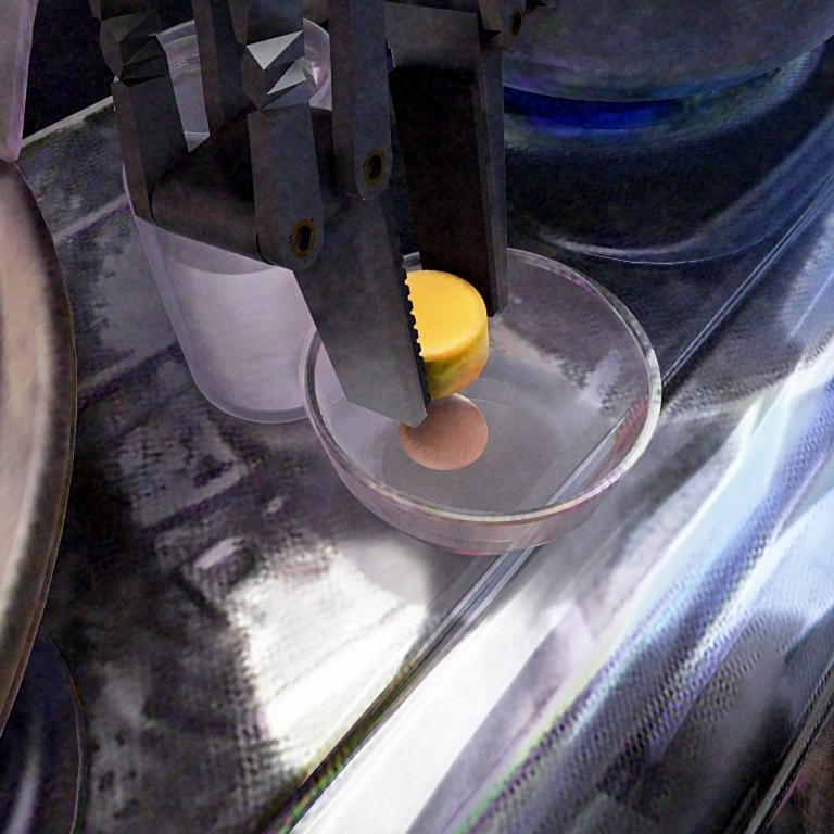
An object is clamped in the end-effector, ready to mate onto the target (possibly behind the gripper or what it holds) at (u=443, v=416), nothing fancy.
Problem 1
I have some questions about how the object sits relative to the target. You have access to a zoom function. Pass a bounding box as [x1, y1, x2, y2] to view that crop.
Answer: [320, 280, 520, 480]
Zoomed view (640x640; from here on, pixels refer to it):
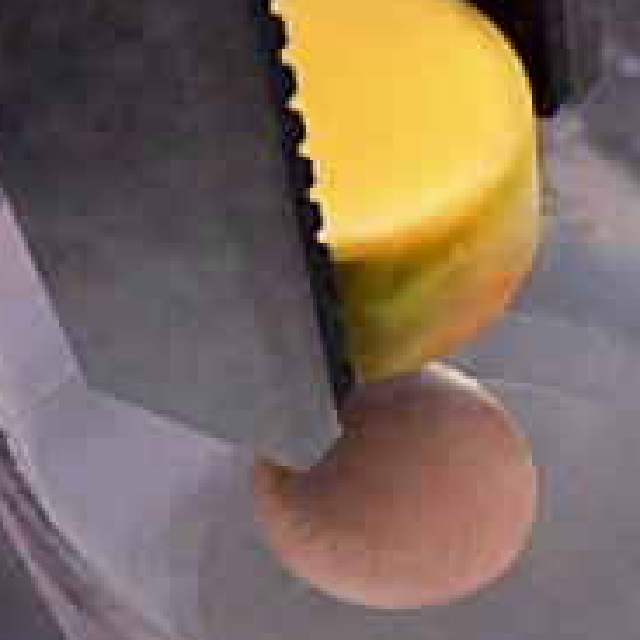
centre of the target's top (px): [393, 438]
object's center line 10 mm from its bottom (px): [333, 143]
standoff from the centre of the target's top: 23 mm
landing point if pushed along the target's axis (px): [340, 404]
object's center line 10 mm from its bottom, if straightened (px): [343, 146]
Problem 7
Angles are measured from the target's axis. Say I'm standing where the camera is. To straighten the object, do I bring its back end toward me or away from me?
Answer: Toward
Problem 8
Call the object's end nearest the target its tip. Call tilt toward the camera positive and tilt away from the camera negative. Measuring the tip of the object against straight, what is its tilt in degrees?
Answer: +2°
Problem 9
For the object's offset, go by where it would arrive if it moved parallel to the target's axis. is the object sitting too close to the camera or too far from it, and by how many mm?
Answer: too far from the camera, 3 mm
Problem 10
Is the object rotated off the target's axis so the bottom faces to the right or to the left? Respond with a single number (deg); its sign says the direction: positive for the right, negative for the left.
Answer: 4
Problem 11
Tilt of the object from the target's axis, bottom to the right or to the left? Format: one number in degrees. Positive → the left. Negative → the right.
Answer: -4
